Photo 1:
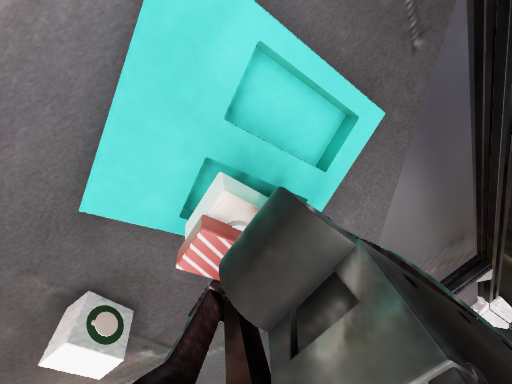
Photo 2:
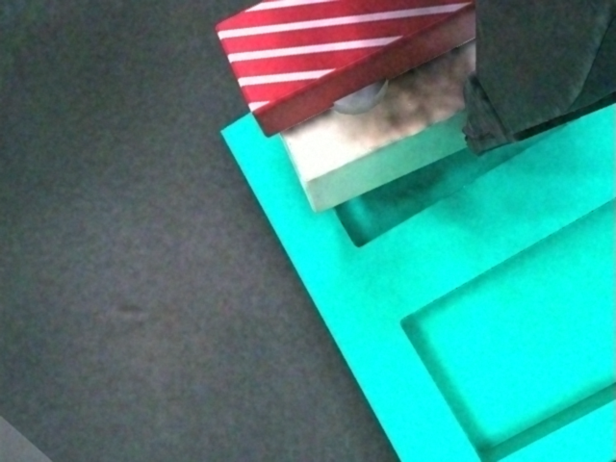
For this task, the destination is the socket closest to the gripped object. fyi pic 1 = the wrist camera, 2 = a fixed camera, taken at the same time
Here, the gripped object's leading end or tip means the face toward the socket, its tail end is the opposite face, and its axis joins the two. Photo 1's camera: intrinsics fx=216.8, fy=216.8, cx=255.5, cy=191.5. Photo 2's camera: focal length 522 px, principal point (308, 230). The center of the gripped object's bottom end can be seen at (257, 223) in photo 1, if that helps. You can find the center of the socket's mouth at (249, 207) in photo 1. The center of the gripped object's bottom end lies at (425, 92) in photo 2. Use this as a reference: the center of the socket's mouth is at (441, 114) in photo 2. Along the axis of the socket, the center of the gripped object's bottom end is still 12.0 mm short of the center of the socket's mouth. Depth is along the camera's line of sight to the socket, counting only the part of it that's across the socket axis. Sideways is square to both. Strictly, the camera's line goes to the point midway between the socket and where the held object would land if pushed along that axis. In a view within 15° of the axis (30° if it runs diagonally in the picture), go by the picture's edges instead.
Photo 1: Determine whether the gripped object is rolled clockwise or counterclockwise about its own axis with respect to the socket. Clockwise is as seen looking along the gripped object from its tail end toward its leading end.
Clockwise

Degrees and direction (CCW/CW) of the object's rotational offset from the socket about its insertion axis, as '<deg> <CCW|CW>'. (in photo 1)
6 CW

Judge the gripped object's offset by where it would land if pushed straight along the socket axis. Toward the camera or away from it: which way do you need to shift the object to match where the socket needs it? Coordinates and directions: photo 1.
Toward

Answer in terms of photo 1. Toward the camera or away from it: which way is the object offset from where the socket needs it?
Away

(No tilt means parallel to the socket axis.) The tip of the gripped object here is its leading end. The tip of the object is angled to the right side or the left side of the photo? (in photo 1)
It is angled to the right side.

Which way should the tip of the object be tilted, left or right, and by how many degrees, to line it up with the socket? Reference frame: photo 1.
Left, 7 degrees
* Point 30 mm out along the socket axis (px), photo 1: (266, 236)
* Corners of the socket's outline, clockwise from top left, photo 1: (205, 156), (308, 199), (280, 244), (178, 217)
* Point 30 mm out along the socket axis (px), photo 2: (446, 59)
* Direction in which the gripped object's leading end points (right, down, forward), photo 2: [0.20, 0.28, 0.94]
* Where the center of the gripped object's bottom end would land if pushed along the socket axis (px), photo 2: (424, 111)
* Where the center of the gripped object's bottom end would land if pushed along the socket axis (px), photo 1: (251, 213)

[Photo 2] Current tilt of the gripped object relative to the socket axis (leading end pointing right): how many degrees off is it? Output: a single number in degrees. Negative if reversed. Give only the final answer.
0

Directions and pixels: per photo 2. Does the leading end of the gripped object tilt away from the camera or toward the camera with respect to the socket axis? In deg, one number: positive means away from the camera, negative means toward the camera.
-7

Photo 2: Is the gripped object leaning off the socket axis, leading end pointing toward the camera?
Yes
